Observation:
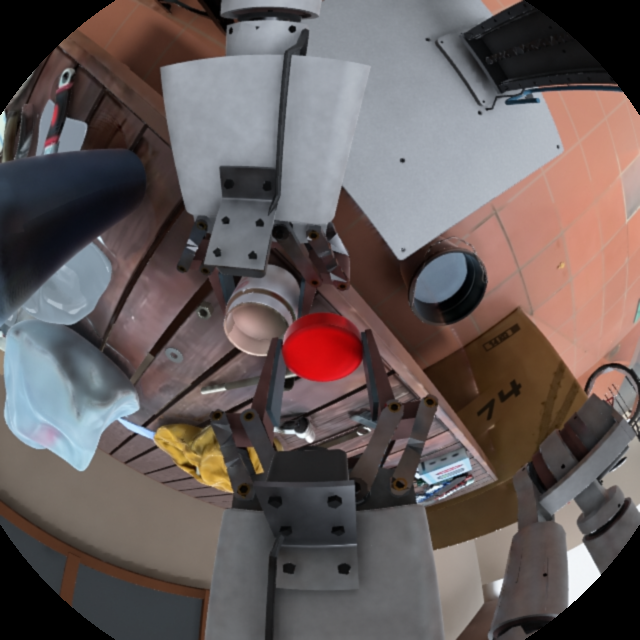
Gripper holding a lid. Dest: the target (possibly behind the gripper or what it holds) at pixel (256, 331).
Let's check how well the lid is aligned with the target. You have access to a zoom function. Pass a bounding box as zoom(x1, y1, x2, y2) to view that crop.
zoom(190, 180, 490, 480)
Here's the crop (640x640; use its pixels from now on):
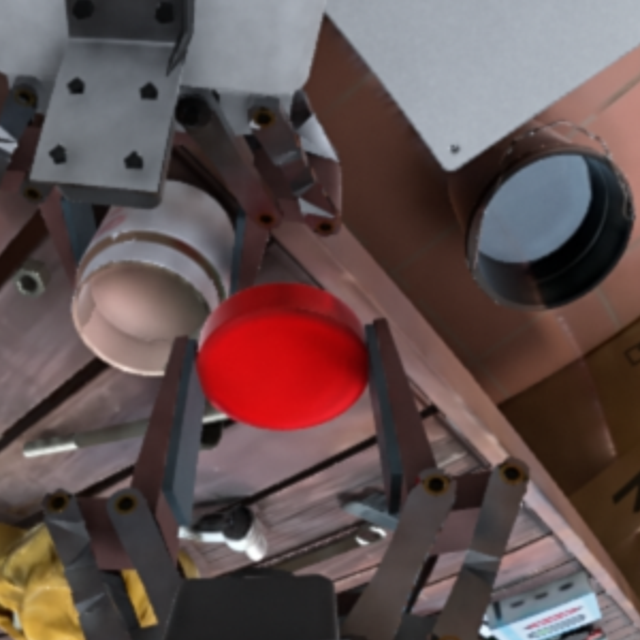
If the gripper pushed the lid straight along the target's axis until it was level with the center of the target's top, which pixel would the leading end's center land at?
[283, 337]
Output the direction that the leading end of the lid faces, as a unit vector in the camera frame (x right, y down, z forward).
[0.00, -0.61, 0.79]
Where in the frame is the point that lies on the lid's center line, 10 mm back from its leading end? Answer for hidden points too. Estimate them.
[283, 370]
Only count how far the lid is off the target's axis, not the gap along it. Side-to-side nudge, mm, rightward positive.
-49.0 mm
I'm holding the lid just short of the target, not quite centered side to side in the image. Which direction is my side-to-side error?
Rightward.
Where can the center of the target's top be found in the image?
[141, 322]
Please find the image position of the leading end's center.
[283, 349]
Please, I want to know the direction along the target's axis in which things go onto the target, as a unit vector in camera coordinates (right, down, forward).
[0.01, -0.59, 0.81]
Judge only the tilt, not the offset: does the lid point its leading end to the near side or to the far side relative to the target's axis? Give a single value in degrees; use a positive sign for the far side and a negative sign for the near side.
-1
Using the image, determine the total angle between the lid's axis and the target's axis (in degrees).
1
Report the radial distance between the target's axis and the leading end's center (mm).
49.1
